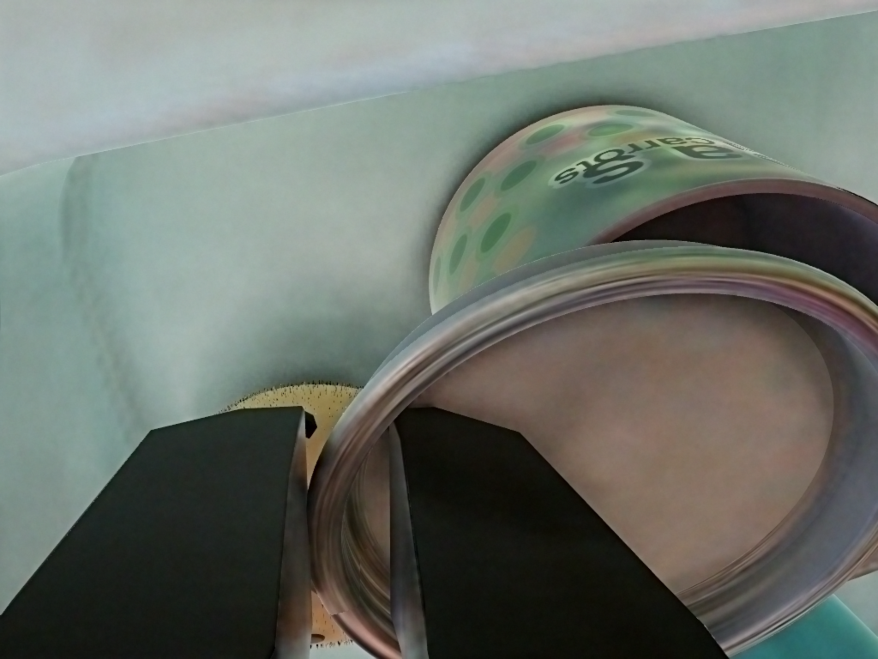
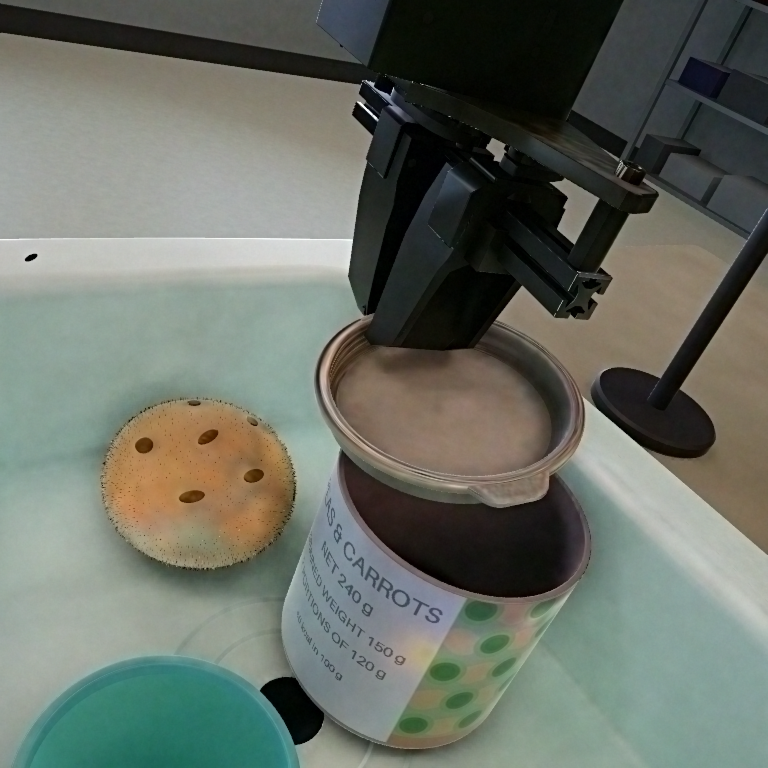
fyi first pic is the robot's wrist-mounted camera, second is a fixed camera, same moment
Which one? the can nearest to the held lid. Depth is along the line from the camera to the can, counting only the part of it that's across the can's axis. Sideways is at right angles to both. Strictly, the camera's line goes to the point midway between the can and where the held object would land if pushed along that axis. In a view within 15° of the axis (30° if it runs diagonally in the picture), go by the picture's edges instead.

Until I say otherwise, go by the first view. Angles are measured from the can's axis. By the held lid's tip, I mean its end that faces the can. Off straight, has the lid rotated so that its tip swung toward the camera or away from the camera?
Toward the camera
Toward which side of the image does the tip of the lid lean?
Right
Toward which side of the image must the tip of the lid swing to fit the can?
Left
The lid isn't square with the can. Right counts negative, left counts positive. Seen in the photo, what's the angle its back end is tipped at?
6°
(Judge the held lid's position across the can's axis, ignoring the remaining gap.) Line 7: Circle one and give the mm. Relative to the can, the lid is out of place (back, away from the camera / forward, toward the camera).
Forward, toward the camera, 11.9 mm
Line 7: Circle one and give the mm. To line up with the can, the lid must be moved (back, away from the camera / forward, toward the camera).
Back, away from the camera, 11.9 mm
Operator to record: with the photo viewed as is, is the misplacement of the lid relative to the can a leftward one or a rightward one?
Leftward
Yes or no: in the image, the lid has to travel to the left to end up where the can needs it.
No
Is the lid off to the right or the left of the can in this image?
The left
